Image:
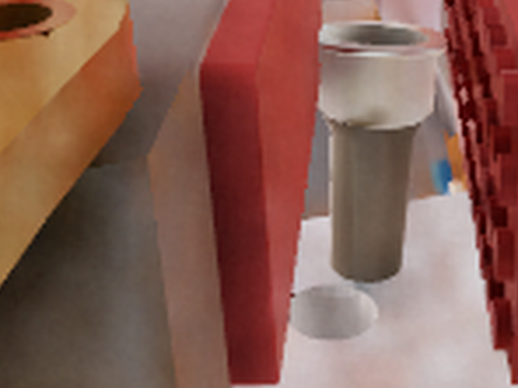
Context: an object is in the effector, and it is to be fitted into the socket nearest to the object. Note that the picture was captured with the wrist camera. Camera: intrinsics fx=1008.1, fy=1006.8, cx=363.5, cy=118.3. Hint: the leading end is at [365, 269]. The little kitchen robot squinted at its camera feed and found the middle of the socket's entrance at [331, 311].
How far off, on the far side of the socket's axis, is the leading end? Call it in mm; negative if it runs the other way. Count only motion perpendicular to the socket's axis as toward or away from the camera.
5

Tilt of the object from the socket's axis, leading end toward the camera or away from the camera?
Toward

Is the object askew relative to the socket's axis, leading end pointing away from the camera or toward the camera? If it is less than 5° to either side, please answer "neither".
Toward

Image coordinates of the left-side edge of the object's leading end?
[329, 267]

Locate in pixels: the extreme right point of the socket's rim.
[377, 312]

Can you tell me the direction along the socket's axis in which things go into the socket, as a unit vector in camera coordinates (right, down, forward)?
[-0.03, 0.90, 0.44]

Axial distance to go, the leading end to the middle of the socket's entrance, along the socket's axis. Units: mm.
2 mm

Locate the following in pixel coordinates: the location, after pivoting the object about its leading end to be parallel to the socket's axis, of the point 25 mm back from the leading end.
[372, 69]

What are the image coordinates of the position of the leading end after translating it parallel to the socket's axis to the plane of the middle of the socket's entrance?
[365, 285]
